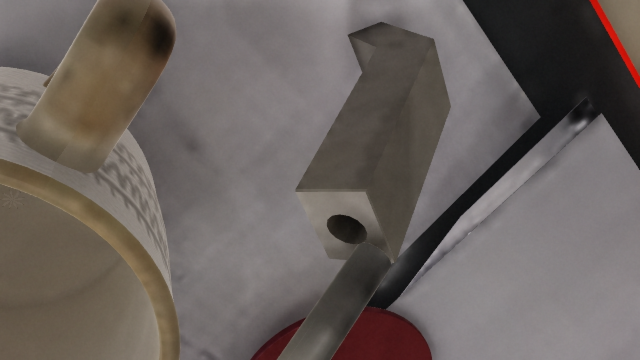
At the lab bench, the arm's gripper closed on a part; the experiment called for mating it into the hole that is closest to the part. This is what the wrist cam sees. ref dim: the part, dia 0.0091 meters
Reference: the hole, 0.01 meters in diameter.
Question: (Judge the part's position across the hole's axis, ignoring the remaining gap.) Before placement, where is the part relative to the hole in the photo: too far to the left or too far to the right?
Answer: It's too far to the right.
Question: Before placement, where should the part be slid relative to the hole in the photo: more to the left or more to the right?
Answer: It should be slid more to the left.
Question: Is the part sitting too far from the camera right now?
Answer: Yes
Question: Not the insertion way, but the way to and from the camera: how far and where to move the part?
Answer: 1 mm closer to the camera
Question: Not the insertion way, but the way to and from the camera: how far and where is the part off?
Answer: 1 mm too far from the camera
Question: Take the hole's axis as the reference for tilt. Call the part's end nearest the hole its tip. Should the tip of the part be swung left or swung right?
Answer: It should be swung left.
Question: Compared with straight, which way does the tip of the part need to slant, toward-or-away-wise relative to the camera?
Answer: Away from the camera
